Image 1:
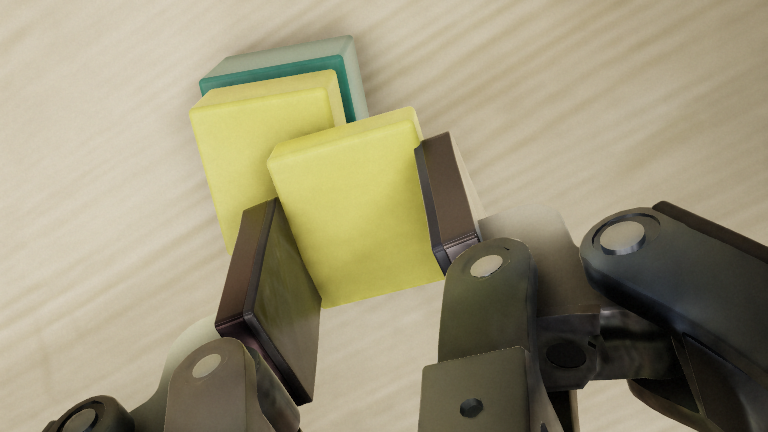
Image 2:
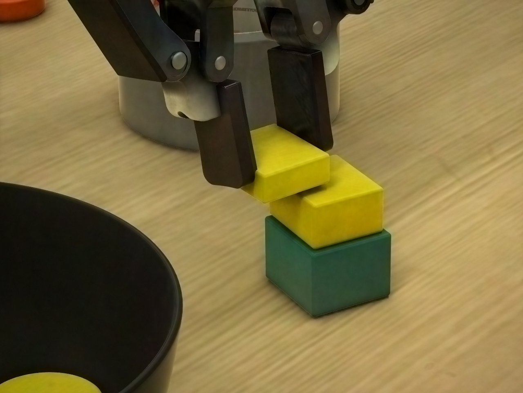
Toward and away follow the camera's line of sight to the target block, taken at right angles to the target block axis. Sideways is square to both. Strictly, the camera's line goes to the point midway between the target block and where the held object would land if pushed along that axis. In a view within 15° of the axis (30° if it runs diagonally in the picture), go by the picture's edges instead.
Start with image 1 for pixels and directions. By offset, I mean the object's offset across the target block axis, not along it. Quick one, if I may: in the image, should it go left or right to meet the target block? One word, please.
left
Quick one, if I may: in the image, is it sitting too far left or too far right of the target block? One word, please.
right
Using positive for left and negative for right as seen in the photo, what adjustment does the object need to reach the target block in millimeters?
+19.0 mm
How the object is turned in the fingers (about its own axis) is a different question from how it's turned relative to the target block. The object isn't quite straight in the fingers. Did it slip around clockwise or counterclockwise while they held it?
It slipped around clockwise, 6 degrees.
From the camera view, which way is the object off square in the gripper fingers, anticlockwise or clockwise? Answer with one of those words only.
clockwise
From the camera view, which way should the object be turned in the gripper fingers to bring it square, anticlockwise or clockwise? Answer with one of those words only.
anticlockwise
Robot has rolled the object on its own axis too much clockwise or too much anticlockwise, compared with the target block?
anticlockwise
